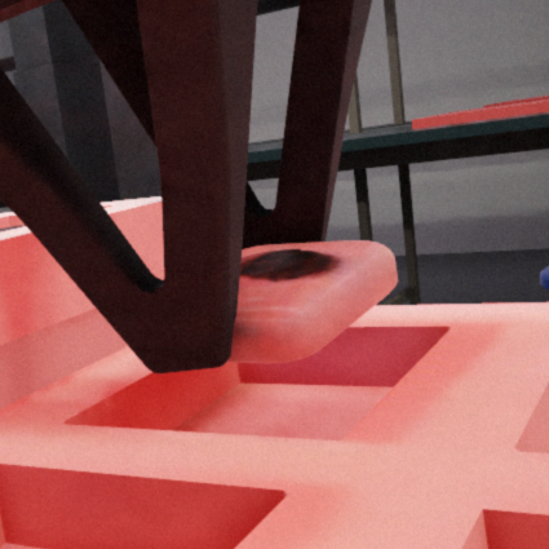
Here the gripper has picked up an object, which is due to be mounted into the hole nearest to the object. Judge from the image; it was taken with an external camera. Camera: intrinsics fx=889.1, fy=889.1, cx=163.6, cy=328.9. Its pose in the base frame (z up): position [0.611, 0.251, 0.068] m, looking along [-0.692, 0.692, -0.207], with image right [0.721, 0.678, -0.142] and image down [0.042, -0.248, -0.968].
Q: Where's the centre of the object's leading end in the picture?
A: (273, 319)
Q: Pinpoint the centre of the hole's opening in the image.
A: (272, 371)
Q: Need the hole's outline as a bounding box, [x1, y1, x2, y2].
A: [58, 326, 454, 441]
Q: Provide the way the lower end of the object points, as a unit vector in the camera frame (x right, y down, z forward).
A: [0.21, 0.94, 0.29]
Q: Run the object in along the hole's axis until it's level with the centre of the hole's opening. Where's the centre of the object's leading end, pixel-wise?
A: (278, 366)
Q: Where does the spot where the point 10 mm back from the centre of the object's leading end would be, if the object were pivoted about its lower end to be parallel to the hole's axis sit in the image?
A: (266, 264)
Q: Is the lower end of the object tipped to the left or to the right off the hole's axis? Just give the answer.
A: right
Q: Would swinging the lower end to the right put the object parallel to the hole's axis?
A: no
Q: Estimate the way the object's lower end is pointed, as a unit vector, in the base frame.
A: [-0.01, 0.11, -0.99]
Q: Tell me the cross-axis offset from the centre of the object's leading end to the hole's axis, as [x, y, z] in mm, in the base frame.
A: [0.8, -3.0, 0.0]
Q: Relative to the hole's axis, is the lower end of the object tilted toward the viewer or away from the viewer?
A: away
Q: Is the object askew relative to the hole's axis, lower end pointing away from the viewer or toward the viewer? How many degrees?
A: away, 5°
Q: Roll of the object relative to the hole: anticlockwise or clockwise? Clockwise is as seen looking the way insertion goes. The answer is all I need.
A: clockwise
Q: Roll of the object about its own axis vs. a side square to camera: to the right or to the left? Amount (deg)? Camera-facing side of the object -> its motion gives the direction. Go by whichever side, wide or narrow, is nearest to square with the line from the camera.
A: left, 33°
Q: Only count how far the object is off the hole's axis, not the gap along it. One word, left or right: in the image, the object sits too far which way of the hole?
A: right
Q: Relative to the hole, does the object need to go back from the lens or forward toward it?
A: Forward toward the lens, 3 mm.
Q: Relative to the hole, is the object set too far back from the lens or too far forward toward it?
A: Too far back from the lens, 3 mm.
